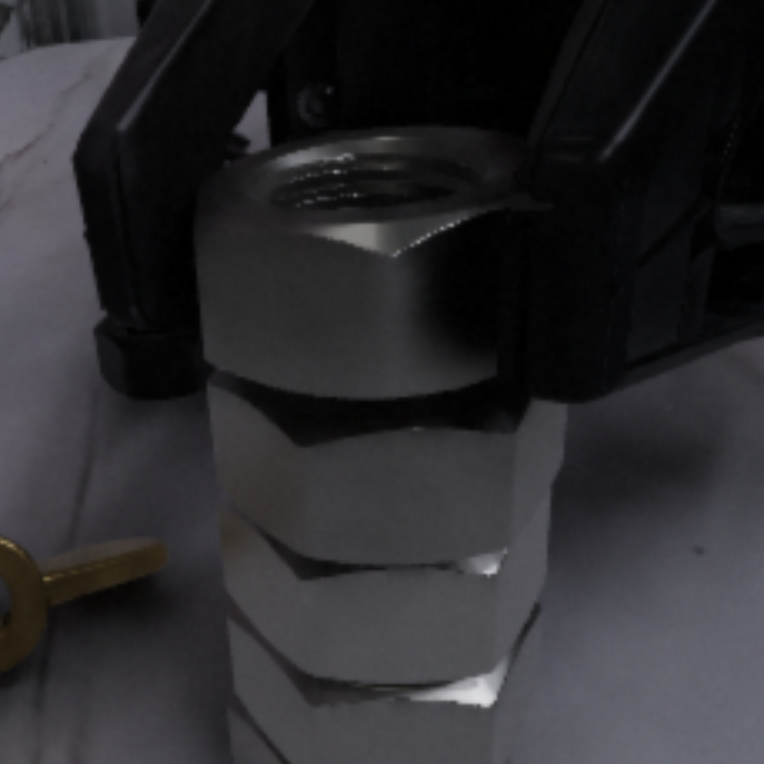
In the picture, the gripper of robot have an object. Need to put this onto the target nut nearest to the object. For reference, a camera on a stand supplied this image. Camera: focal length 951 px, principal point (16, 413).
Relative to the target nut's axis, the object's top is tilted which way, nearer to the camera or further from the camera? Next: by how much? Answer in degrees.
Nearer, 1 deg

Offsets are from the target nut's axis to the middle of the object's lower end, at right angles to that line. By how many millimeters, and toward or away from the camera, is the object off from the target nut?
1.4 mm toward the camera.
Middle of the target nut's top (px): (380, 351)
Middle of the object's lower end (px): (368, 327)
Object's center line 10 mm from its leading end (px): (367, 198)
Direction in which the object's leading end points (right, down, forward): [0.17, 0.87, 0.46]
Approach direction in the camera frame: [0.19, 0.87, 0.45]
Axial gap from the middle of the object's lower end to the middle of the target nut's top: 2.7 mm
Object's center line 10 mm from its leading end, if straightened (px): (364, 197)
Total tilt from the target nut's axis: 1 deg
